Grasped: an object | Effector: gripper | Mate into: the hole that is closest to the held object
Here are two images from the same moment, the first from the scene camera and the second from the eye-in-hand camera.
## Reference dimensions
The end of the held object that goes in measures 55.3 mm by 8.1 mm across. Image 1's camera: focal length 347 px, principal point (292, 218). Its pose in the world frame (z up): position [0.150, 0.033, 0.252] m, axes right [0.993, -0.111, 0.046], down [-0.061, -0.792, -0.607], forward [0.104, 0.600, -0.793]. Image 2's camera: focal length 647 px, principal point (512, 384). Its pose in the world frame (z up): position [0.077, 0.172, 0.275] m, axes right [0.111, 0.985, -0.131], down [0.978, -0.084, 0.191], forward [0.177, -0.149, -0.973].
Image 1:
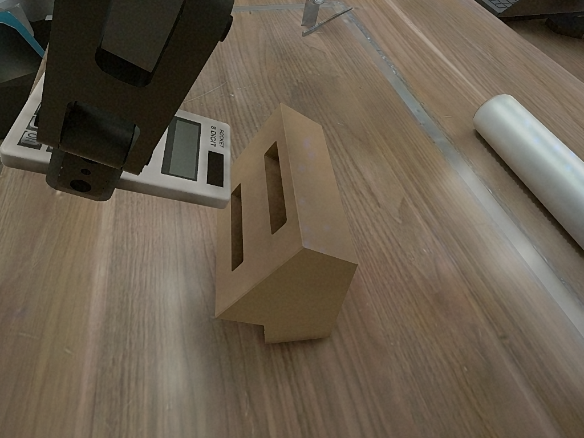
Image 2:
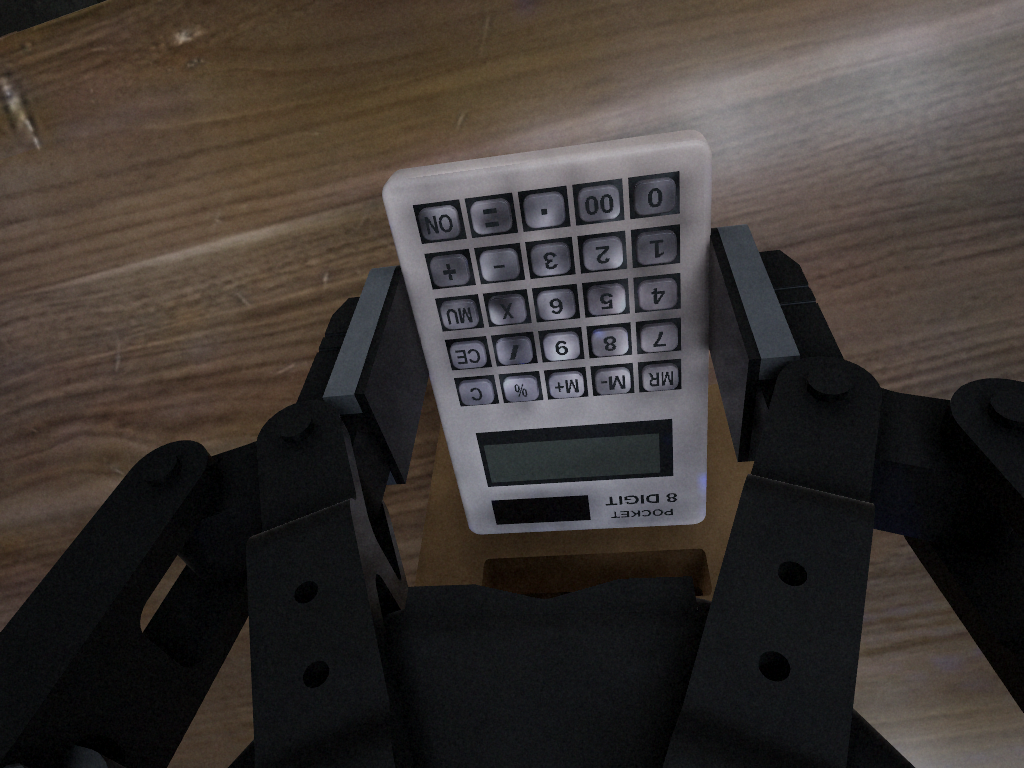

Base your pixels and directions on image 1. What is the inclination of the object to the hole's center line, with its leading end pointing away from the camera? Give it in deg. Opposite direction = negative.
-7
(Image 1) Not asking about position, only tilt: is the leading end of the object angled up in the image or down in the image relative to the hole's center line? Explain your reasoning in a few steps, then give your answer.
Leading end at (228, 164)
50 mm back along its center line: (120, 135)
If it were straight, that would be at (124, 120)
The difference has a component of 16.1 px down in the image
At about 2.29 px/mm, that's 16.1 / 2.29 = 7.0 mm
Its tail end leans asin(7.0 / 50) = 8° that way, so its leading end points up in the image
Answer: Up
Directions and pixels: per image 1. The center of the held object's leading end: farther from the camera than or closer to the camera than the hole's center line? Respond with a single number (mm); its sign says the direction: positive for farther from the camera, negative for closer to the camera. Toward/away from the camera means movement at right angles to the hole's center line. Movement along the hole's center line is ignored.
0.0
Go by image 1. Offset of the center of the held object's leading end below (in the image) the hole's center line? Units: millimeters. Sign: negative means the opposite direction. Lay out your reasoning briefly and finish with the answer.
Leading end at (228, 164), hole at (274, 184)
Gap along the axis ≈ 28.1 mm
Pushed straight in, it lands at (274, 183)
Its miss has a component of 0.9 px up in the image
Scale that way ≈ 1.83 px/mm
Offset = 0.9 / 1.83 = 0.5 mm
Answer: -0.5
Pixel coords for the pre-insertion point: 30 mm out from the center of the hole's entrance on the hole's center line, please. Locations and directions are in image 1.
(225, 163)
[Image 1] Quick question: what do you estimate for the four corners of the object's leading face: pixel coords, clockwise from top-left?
(231, 124), (231, 200), (226, 210), (226, 135)
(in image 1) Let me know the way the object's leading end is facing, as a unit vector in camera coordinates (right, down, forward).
[0.89, 0.19, 0.41]
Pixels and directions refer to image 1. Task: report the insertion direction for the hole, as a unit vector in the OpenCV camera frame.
[0.80, 0.29, 0.53]
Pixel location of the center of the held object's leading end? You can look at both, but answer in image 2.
(584, 519)
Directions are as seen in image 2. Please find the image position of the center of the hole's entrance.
(592, 576)
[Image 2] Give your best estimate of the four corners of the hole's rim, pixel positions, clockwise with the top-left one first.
(484, 559), (704, 548), (713, 595), (480, 604)
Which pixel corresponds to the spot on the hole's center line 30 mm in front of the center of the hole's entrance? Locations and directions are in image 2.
(582, 513)
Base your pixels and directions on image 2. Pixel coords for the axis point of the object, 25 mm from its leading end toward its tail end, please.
(574, 438)
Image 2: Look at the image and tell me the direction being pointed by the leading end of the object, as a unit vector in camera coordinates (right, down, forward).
[0.15, 0.82, 0.55]
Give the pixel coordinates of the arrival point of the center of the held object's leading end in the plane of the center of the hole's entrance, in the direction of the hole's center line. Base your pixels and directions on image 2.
(593, 577)
